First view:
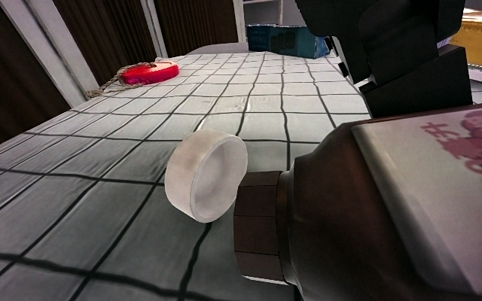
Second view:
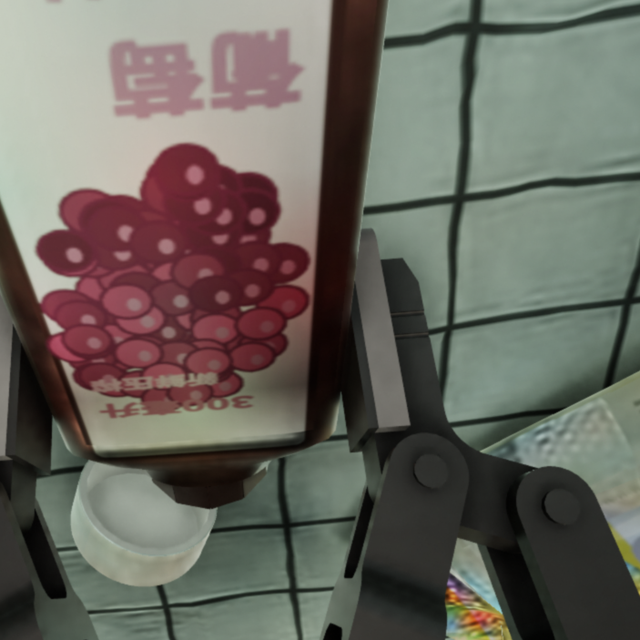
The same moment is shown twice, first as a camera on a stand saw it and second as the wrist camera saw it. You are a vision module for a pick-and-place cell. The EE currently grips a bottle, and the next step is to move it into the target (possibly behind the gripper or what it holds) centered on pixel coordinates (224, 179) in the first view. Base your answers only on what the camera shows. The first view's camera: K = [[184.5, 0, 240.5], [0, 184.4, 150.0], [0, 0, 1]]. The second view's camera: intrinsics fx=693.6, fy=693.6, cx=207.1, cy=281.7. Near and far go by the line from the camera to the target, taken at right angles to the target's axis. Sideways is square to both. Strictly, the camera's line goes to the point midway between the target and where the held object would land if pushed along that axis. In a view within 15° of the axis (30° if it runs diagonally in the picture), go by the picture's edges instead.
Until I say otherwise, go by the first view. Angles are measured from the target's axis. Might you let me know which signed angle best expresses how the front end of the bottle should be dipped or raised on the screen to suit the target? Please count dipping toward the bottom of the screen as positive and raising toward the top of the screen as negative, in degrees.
-23°
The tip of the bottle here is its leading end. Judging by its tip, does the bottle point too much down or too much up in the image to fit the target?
down
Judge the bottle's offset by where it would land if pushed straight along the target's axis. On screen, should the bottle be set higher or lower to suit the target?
higher
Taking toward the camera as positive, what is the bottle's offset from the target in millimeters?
5.6 mm
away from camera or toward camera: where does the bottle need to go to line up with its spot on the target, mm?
away from camera, 5.6 mm
